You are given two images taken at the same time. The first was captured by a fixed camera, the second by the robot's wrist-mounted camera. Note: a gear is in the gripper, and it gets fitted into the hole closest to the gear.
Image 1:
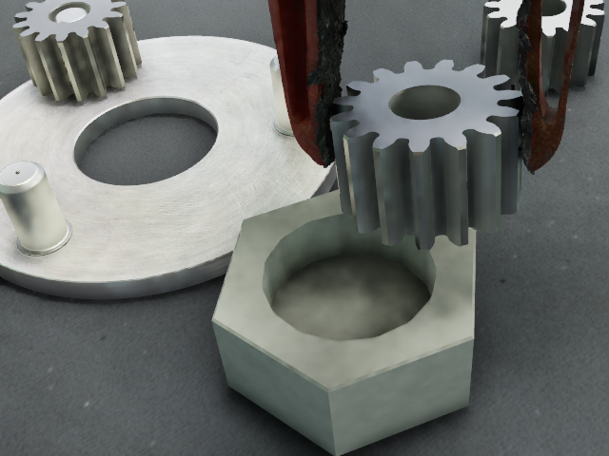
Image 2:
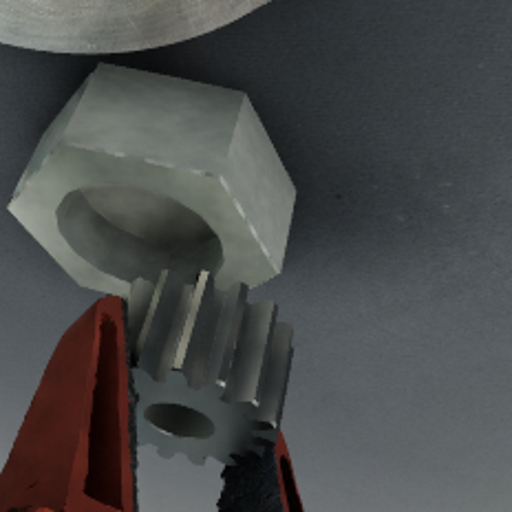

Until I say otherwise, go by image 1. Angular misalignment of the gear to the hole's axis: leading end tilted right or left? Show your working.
Leading end at (429, 196)
20 mm back along its center line: (425, 123)
If it were straight, that would be at (430, 128)
The difference has a component of 4.6 px left
At about 4.53 px/mm, that's 4.6 / 4.53 = 1.0 mm
Its tail end leans asin(1.0 / 20) = 3° that way, so its leading end points right
So: right
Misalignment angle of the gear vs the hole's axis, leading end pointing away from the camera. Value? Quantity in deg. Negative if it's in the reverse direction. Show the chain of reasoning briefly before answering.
If it were straight, the gear would be seen about 49° from end-on
It's seen about 55° from end-on
Its tail end leans 55 - 49 = 6° away from the camera, so its leading end points towards the camera
So: -6
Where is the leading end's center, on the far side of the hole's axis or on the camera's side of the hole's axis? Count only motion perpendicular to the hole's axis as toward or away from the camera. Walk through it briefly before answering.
Image 1: leading end at (429, 196), hole at (348, 272)
Image 2: leading end at (204, 328), hole at (138, 241)
Let g be the gap along the axis, d the offset away from image 1's camera, and s the offset to the right in image 1
s ≈ 20.3 mm
In image 1 it looks 16.7 mm out along the axis: 0.69 g + 0.72 d - 0.05 s = 16.7
In image 2 it looks 14.1 mm out along the axis: 0.84 g - 0.52 d + 0.12 s = 14.1
Solving: g = 18.3 mm, d = 7.1 mm
So: far side
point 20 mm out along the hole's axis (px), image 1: (343, 213)
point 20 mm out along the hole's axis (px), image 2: (114, 309)
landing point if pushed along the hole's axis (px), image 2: (221, 264)
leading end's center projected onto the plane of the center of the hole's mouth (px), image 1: (428, 250)
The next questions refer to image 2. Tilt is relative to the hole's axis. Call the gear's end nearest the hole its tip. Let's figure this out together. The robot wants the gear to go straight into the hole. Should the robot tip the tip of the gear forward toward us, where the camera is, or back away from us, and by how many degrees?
Forward toward us, 7 degrees.
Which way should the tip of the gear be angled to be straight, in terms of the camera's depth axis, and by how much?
Toward the camera, 7°
